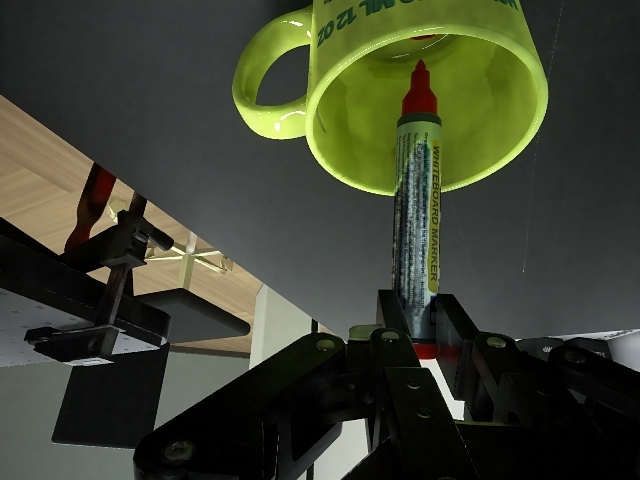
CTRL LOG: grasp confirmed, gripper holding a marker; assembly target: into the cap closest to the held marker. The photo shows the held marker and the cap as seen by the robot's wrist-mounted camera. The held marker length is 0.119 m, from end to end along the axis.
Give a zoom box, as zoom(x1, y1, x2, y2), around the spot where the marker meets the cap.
zoom(360, 0, 540, 180)
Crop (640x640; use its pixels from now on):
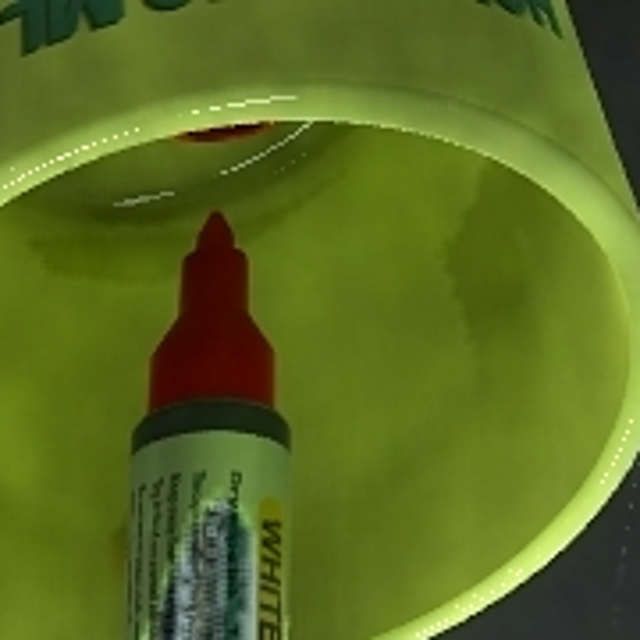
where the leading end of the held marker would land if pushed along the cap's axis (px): [218, 92]
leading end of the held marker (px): [216, 212]
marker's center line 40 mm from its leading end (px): [207, 544]
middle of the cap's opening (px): [217, 111]
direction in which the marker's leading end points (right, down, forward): [0.06, -0.99, 0.14]
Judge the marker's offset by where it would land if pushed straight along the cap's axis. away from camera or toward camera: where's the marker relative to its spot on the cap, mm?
toward camera, 5 mm
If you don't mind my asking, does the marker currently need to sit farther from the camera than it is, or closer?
farther
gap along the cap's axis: 14 mm
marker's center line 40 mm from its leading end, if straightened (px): [207, 560]
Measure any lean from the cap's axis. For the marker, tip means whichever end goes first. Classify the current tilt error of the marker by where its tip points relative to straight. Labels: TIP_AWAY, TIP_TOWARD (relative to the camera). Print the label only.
TIP_AWAY
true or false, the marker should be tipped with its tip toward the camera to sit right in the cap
true
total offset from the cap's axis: 5 mm
